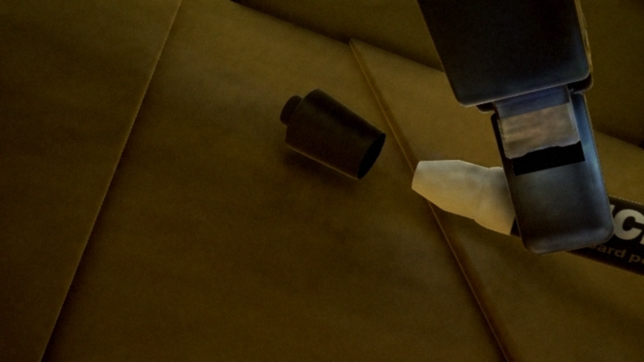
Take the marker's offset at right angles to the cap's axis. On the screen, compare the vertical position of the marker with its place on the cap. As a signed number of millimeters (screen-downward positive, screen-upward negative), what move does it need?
+1.7 mm
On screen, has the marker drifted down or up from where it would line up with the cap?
Up
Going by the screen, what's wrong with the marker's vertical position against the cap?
It's high
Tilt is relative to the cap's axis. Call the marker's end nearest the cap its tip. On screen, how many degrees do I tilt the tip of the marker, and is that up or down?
14°, up
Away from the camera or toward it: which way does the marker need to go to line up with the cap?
toward
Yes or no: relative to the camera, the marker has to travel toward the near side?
Yes
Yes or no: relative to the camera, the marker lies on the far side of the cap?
Yes
